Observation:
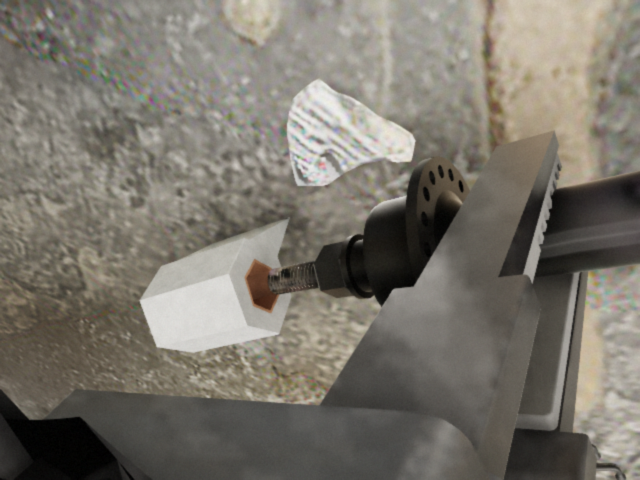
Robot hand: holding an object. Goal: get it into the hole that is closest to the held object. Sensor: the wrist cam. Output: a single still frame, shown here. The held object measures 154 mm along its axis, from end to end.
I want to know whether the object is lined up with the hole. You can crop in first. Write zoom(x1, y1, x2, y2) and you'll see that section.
zoom(170, 170, 440, 440)
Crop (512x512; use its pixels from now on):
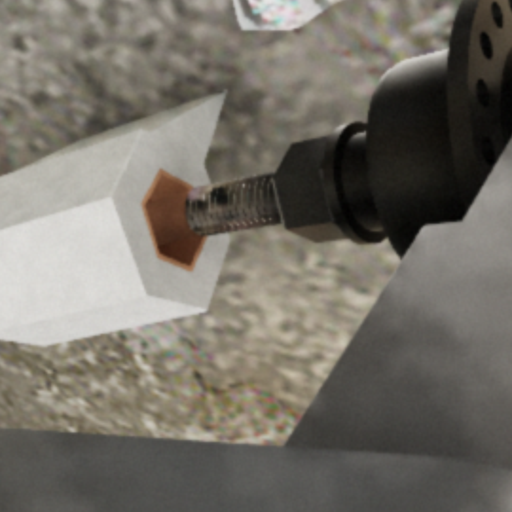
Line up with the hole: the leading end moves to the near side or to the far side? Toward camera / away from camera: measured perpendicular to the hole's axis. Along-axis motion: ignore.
far side
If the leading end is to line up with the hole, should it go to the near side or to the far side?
far side
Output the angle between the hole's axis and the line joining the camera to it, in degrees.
55 degrees
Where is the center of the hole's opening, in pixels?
x=175, y=220
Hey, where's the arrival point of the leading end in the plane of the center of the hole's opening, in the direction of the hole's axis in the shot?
x=164, y=221
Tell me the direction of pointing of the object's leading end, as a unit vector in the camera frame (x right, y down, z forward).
[-0.80, 0.18, 0.57]
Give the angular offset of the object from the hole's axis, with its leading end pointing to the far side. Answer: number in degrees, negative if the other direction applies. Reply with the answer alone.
7
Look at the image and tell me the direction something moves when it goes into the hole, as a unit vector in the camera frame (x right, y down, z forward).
[-0.85, 0.26, 0.46]
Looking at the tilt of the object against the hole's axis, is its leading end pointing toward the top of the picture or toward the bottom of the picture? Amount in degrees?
up, 4 degrees
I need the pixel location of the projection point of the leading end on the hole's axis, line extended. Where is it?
x=208, y=211
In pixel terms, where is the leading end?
x=197, y=212
